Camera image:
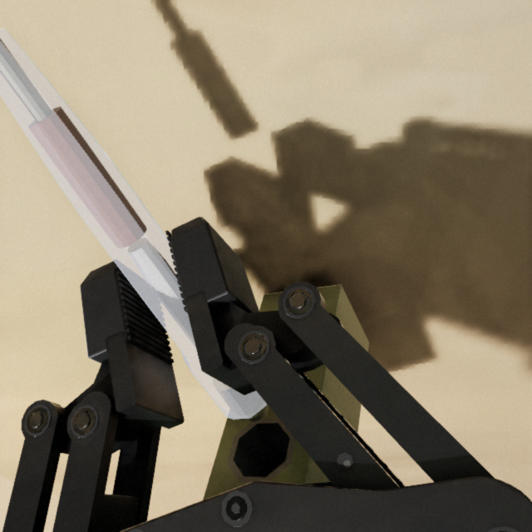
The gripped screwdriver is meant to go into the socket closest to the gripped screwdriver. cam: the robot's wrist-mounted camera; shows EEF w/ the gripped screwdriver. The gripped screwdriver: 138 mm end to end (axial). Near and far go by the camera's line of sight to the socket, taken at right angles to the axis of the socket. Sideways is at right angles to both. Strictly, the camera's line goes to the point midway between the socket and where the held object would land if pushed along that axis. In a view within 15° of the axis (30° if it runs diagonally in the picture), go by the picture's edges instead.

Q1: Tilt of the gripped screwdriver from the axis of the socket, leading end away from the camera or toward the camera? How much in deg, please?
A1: toward, 6.4°

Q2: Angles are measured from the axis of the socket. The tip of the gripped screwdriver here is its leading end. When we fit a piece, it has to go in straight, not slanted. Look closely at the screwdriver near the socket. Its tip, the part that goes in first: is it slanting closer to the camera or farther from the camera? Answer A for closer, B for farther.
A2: A

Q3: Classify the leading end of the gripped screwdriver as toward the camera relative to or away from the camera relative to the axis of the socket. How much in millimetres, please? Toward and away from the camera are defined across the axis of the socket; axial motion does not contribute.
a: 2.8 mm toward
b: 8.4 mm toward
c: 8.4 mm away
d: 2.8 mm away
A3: d

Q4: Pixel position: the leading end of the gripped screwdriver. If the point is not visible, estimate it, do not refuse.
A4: (258, 412)

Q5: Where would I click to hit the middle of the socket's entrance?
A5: (261, 449)

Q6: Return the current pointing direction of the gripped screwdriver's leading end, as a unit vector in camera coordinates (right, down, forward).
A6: [0.44, 0.74, 0.51]

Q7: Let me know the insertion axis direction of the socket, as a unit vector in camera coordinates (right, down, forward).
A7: [0.40, 0.69, 0.60]

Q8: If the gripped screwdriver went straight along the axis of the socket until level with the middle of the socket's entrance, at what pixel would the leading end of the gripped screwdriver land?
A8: (271, 428)

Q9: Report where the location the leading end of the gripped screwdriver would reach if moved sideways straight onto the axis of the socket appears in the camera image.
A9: (248, 432)

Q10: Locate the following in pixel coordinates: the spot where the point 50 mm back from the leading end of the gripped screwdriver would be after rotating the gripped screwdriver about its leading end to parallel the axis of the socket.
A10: (147, 266)

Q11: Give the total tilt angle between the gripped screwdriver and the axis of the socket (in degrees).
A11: 6.5°
